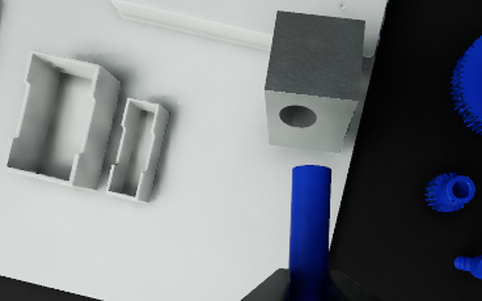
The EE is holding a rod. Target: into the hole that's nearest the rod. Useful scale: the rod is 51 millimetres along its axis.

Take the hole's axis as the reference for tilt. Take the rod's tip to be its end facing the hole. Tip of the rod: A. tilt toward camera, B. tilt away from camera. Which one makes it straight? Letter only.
B
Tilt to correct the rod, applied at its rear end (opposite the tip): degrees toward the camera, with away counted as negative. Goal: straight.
13°
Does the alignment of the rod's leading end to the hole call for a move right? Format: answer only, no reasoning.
no
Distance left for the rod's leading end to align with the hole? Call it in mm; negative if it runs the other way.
8.1
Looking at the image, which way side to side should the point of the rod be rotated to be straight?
Right
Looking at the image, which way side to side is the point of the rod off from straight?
Left
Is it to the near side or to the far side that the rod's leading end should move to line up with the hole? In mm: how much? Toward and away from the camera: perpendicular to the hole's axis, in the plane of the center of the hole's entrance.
far side, 21.2 mm
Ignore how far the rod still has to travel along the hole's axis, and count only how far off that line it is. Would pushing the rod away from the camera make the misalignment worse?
No
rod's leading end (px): (311, 167)
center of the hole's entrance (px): (297, 117)
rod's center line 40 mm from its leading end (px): (307, 278)
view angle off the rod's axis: 78 degrees
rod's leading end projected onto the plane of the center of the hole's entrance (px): (321, 87)
